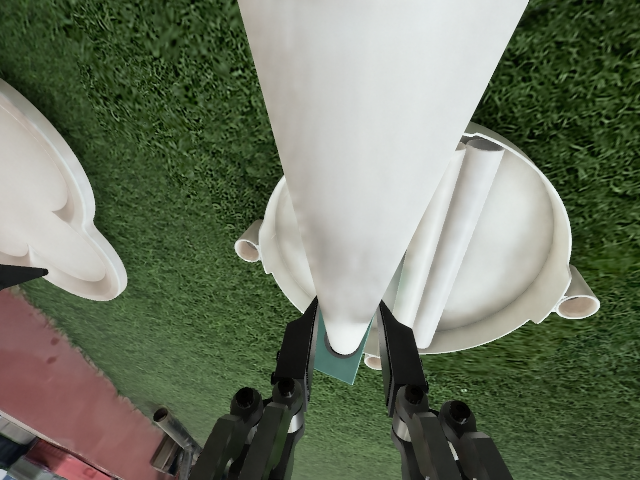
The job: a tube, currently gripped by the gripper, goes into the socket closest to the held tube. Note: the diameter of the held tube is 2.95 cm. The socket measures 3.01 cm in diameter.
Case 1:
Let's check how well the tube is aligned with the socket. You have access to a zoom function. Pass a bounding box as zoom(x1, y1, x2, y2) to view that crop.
zoom(310, 300, 410, 400)
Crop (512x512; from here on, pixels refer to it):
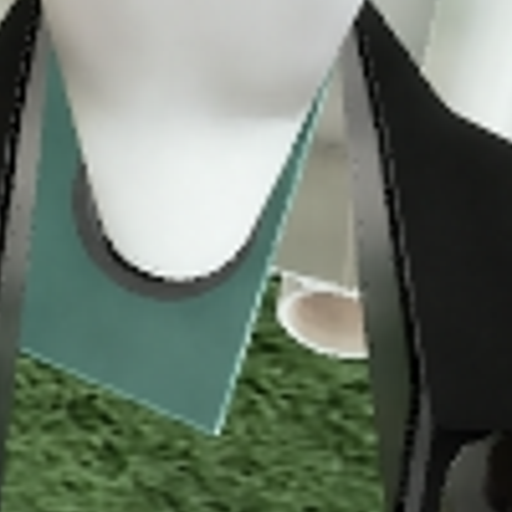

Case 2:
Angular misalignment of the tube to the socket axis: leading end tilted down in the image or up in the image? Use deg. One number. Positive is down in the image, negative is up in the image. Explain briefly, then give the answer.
Leading end at [176, 193]
50 mm back along its center line: [180, 148]
If it were straight, that would be at [162, 149]
The difference has a component of 0.5 px up in the image
At about 6.68 px/mm, that's 0.5 / 6.68 = 0.1 mm
Its tail end leans asin(0.1 / 50) = 0° that way
So: 0

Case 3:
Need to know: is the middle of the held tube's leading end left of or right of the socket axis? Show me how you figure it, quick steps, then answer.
Leading end at [176, 193], socket at [166, 198]
Gap along the axis ≈ 8.2 mm
Pushed straight in, it lands at [178, 199]
Its miss has a component of 11.4 px right
Scale that way ≈ 5.27 px/mm
Offset = 11.4 / 5.27 = 2.2 mm
So: Right

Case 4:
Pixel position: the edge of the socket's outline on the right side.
[246, 196]

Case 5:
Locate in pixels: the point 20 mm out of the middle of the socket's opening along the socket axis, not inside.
[161, 183]

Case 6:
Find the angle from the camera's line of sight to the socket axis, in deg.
8

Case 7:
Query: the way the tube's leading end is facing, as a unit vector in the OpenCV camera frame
[0.06, 0.44, 0.90]

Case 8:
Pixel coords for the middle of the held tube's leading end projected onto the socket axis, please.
[164, 192]
